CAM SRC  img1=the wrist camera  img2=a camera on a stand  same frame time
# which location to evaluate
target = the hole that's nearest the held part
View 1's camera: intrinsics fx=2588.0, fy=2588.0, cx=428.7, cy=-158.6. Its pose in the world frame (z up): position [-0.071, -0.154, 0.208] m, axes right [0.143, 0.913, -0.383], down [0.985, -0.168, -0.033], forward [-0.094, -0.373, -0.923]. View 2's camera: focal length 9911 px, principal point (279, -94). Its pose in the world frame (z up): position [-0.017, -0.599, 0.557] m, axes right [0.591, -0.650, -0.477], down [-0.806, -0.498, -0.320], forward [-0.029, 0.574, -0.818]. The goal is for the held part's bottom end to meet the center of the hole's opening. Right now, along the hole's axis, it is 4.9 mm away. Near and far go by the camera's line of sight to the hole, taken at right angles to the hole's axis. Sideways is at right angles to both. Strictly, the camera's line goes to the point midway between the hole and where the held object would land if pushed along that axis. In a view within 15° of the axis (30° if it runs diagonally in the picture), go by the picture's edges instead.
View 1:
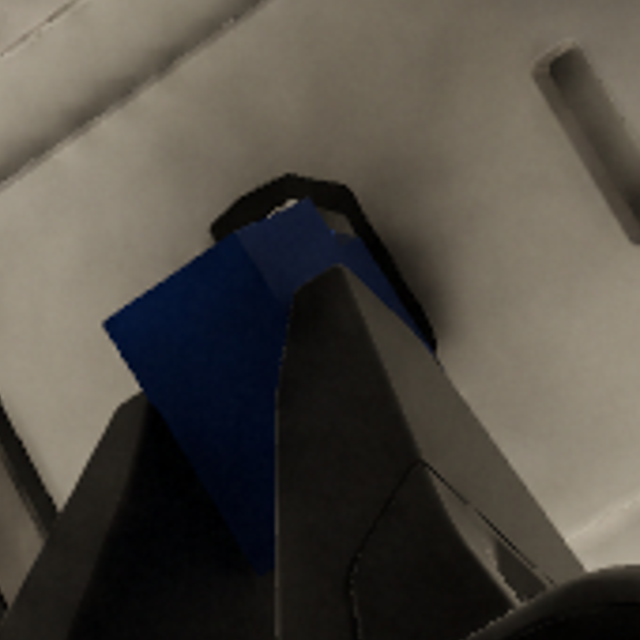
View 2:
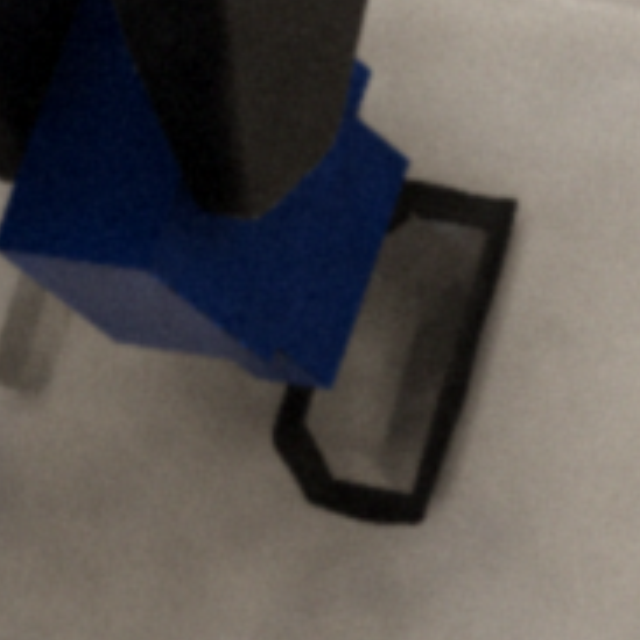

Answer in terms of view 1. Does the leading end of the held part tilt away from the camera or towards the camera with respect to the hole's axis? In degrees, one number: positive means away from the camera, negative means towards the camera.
4

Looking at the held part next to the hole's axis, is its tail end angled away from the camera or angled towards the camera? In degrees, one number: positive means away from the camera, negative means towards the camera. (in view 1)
-4

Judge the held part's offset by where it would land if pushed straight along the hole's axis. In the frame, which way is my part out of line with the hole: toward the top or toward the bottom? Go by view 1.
bottom

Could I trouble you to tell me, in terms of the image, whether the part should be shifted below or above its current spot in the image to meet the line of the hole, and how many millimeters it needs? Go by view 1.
Above, 2.7 mm

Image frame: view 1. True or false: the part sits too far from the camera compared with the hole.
False

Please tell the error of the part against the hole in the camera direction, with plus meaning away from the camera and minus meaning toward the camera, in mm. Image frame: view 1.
-4.3 mm

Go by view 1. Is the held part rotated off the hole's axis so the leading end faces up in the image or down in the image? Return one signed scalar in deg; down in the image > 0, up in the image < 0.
-5

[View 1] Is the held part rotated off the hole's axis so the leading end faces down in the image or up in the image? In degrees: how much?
5° up

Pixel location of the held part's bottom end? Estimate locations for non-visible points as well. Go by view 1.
(362, 330)

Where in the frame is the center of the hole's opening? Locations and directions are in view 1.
(331, 305)

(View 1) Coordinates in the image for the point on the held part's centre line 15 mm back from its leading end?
(298, 371)

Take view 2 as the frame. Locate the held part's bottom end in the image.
(320, 267)

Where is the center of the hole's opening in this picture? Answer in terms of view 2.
(386, 348)

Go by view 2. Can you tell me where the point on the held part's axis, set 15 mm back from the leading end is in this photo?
(205, 176)

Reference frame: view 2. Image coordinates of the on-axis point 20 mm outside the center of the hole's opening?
(239, 259)

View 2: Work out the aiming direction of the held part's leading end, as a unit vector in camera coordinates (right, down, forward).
[0.49, 0.42, 0.76]

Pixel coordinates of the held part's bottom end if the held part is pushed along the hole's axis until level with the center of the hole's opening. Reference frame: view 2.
(355, 288)

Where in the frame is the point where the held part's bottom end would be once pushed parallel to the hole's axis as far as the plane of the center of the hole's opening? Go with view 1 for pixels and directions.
(386, 322)

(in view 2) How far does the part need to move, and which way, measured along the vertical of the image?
2.3 mm toward the bottom

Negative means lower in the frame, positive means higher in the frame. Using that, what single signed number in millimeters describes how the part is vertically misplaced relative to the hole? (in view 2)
+2.3 mm
